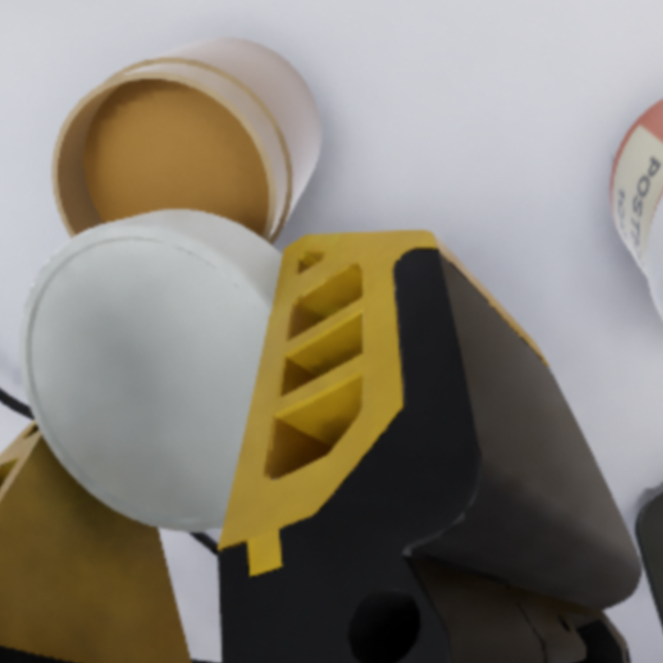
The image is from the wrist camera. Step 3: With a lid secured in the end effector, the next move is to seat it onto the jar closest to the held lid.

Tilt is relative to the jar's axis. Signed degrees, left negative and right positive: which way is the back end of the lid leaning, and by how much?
-10°

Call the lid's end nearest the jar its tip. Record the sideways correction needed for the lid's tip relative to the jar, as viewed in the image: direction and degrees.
Left, 10°

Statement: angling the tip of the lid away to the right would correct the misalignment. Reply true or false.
false

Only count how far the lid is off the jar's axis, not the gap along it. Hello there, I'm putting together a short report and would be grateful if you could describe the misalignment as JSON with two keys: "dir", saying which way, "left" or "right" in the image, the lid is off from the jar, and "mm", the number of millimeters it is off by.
{"dir": "right", "mm": 14.3}

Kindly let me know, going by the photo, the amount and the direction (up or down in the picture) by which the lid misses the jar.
Down, 22.5 mm

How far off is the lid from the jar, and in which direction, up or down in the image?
22.5 mm down

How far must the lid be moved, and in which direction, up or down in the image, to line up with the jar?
22.5 mm up

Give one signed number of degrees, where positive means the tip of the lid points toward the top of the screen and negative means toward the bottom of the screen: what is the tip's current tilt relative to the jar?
-11
